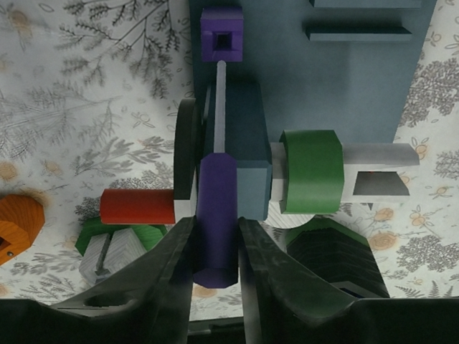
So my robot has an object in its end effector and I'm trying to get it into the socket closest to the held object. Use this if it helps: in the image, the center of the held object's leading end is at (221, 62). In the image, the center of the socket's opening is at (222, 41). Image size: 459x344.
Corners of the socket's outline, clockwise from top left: (212, 31), (231, 31), (231, 50), (213, 50)
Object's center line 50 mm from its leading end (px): (220, 115)
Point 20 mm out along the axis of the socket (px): (221, 51)
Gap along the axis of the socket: 14.4 mm
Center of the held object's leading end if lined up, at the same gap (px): (221, 48)
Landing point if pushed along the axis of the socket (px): (222, 54)
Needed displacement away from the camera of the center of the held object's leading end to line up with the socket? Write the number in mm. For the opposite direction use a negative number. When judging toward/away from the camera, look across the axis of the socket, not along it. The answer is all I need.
-8.5
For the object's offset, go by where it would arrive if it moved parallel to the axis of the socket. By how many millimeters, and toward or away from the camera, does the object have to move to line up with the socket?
8.5 mm toward the camera.
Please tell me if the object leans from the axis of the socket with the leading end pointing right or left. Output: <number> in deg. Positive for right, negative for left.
-1
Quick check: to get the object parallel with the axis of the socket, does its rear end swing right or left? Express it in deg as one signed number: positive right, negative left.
-1
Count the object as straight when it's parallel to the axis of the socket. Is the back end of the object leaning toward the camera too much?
No
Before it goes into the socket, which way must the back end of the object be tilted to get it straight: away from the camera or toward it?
The back end must be tilted 12° toward the camera.
